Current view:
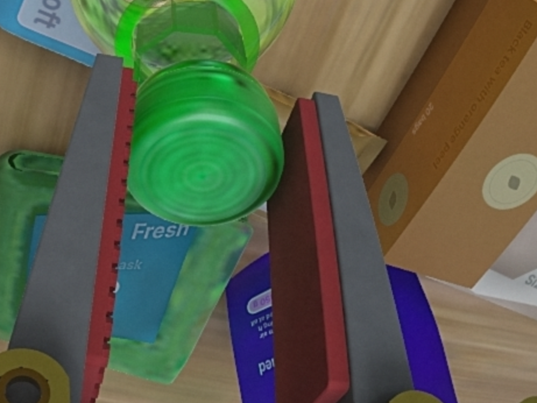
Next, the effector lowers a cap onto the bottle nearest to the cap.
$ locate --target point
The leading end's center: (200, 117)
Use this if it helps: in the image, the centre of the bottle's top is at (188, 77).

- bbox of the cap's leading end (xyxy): [129, 57, 272, 170]
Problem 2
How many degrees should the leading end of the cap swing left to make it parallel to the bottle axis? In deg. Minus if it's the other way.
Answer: 1
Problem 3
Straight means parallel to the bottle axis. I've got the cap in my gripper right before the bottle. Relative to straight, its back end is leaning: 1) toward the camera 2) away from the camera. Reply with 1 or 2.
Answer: 2
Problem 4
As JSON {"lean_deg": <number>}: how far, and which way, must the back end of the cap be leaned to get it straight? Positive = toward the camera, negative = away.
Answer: {"lean_deg": 5}
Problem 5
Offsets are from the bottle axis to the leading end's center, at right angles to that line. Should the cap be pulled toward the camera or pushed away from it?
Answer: pulled
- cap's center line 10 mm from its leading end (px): (201, 150)
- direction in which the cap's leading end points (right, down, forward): [0.05, -0.67, 0.74]
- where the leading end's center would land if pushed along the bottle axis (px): (198, 92)
